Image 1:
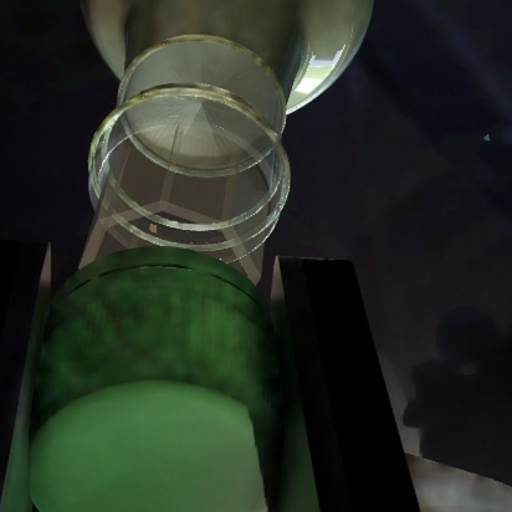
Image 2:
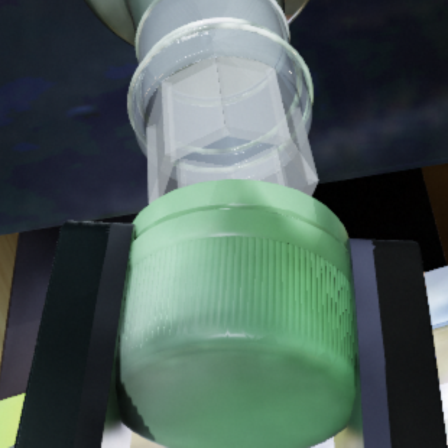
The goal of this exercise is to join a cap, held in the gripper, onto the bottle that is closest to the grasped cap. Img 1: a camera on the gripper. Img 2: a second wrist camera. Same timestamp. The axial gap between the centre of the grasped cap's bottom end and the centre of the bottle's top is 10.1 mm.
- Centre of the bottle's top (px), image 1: [168, 272]
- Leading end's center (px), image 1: [159, 342]
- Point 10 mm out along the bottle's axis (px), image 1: [155, 337]
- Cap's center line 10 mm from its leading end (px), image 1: [157, 409]
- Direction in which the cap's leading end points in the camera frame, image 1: [0.03, -0.49, 0.87]
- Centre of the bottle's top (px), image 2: [233, 192]
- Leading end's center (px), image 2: [238, 250]
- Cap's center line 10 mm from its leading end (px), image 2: [236, 329]
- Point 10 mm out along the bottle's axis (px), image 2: [242, 253]
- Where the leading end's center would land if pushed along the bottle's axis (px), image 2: [229, 189]
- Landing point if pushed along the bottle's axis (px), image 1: [172, 276]
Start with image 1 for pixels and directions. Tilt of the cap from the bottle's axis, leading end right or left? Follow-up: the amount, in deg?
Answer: 6° left
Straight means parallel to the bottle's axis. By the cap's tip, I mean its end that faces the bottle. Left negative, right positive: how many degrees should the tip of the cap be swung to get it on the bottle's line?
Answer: 6°
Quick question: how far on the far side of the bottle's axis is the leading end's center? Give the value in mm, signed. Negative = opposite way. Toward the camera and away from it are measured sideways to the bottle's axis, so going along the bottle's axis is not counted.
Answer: 0.5
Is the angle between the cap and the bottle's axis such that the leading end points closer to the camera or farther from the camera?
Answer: Farther
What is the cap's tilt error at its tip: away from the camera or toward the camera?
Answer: The tip is off by 8° away from the camera.
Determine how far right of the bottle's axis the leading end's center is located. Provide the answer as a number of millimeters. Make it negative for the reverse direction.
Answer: 0.5
